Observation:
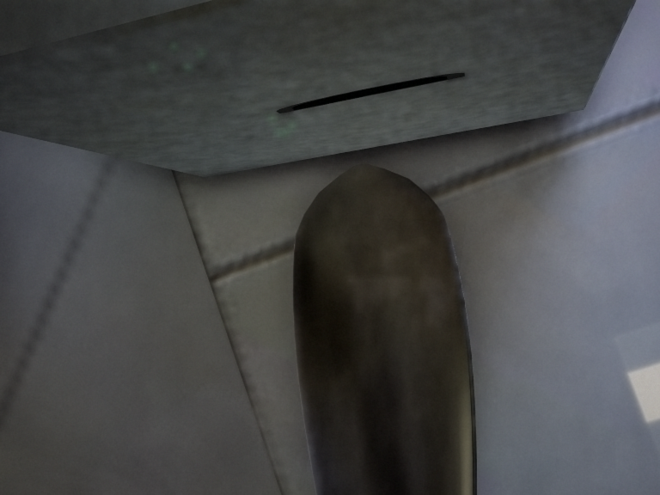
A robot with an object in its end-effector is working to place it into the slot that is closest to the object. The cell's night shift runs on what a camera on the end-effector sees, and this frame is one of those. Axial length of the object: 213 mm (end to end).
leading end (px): (359, 166)
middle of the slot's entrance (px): (365, 92)
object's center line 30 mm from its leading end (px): (387, 413)
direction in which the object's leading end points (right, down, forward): [-0.10, -0.98, 0.17]
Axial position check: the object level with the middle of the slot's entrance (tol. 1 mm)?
no
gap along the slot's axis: 11 mm
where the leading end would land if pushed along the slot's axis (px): (348, 79)
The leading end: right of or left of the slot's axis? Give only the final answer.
left
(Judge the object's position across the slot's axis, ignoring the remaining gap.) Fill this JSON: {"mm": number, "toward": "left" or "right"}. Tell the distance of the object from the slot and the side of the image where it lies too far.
{"mm": 2, "toward": "left"}
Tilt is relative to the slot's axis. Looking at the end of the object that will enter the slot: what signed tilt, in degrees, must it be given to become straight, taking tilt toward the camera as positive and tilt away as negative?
8°
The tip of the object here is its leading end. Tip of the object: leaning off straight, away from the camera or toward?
Away
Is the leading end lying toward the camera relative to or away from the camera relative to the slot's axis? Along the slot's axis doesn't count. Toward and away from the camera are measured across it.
toward
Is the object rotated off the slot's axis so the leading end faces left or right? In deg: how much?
right, 1°
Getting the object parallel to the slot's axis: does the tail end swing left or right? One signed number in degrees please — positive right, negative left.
1
